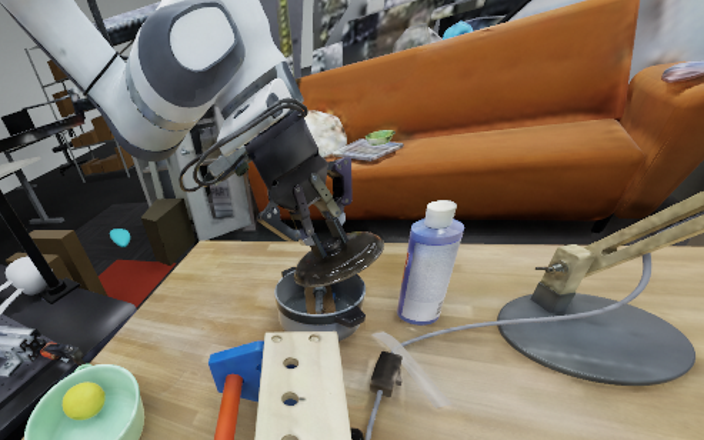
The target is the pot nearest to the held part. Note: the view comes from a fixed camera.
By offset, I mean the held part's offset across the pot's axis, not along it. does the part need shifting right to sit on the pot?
no

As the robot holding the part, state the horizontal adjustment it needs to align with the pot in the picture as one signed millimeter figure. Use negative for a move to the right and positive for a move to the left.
+24.0 mm

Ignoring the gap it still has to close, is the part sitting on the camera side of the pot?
No

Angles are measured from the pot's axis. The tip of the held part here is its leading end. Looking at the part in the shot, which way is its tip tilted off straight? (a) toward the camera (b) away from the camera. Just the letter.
a

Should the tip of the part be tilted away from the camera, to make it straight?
Yes

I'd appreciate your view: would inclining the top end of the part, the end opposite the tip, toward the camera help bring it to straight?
Yes

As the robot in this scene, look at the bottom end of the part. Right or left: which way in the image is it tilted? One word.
right

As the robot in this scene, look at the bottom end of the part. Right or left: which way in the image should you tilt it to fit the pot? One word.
left

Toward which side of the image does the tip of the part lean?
Right
